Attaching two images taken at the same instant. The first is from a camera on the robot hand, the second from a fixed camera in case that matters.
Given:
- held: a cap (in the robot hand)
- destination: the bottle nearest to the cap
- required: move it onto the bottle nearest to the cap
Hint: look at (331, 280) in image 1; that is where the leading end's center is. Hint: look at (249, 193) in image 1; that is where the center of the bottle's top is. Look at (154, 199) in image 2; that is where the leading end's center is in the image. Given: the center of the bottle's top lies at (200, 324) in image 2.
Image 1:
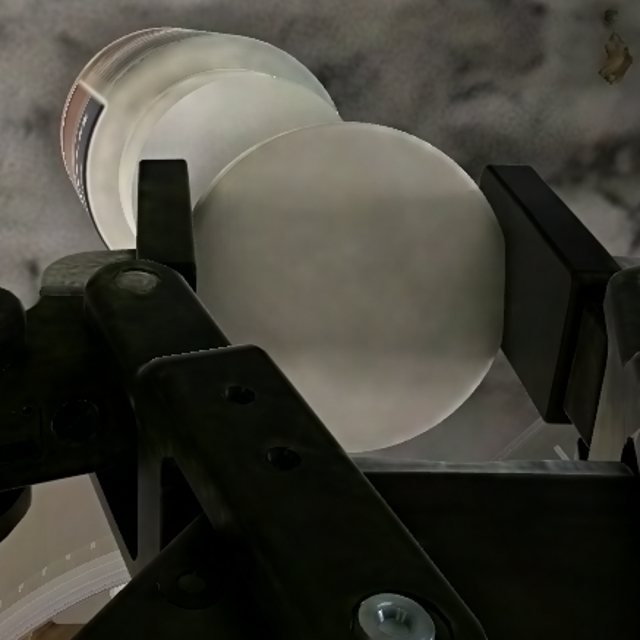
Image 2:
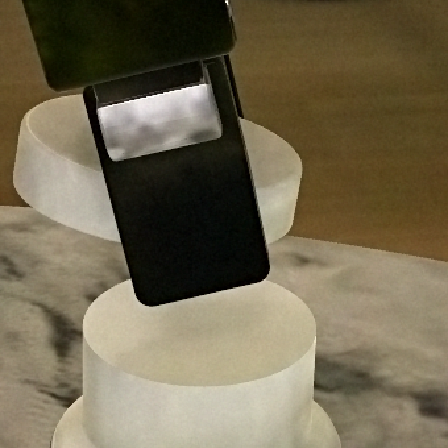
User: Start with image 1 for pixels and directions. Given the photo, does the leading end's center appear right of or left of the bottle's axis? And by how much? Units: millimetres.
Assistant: Right, 6.2 mm
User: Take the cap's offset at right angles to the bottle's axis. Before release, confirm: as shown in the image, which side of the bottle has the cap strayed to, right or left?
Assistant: Right
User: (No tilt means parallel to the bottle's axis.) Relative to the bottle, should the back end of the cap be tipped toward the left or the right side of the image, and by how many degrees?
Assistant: Toward the right side, 7 degrees
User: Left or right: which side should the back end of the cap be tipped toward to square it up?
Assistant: Right
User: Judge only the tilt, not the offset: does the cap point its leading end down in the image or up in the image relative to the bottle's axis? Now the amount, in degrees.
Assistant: Down, 8 degrees
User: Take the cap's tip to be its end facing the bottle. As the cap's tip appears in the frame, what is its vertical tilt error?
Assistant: Tip tilted down
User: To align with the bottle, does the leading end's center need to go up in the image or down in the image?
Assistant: Up
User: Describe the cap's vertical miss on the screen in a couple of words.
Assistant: Too far down
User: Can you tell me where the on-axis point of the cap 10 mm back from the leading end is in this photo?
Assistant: (345, 288)
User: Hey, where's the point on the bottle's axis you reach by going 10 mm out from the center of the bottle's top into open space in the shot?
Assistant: (263, 204)
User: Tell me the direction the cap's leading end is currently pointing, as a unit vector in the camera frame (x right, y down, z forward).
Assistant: [0.01, -0.03, 1.00]
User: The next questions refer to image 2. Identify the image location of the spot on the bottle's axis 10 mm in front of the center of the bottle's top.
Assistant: (201, 274)
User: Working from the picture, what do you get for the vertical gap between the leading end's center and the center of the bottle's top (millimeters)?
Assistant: 27.8 mm
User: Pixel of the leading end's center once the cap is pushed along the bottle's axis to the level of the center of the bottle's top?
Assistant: (152, 342)
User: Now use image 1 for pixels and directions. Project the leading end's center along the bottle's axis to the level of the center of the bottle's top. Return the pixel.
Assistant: (282, 241)
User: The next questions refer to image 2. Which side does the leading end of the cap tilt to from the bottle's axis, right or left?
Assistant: Left
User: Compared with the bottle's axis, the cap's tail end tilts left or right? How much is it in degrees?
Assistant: Right, 8 degrees
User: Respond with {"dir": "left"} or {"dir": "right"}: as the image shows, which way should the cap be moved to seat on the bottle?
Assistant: {"dir": "right"}
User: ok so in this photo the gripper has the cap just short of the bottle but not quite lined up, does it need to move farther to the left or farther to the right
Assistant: farther to the right
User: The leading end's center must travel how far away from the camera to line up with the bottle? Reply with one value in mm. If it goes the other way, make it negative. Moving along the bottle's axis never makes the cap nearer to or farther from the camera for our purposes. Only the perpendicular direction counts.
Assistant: 6.5
